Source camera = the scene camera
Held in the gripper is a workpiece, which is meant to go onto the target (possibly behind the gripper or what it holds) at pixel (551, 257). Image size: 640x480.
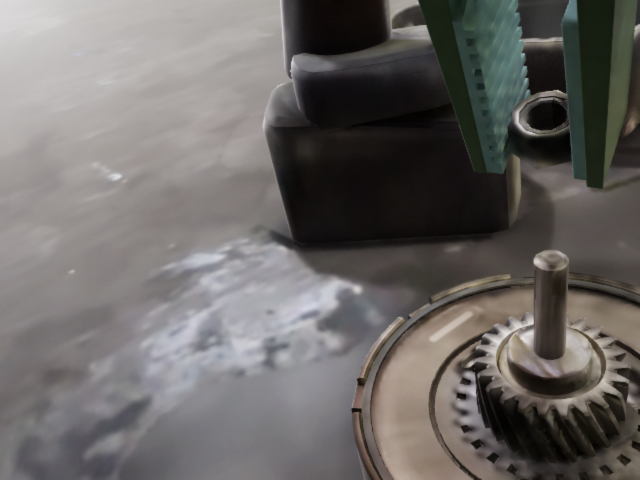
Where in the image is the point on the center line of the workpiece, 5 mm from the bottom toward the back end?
[547, 125]
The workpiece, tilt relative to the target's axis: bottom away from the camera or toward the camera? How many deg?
Away, 18°
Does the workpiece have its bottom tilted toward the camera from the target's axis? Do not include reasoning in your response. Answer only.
No
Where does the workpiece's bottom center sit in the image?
[548, 139]
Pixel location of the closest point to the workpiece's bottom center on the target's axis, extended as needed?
[553, 140]
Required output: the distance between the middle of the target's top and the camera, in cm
19.4 cm
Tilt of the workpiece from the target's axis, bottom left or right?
Right
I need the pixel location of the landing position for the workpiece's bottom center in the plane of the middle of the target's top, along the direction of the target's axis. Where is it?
[546, 256]
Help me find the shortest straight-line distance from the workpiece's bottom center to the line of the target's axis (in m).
0.0011 m
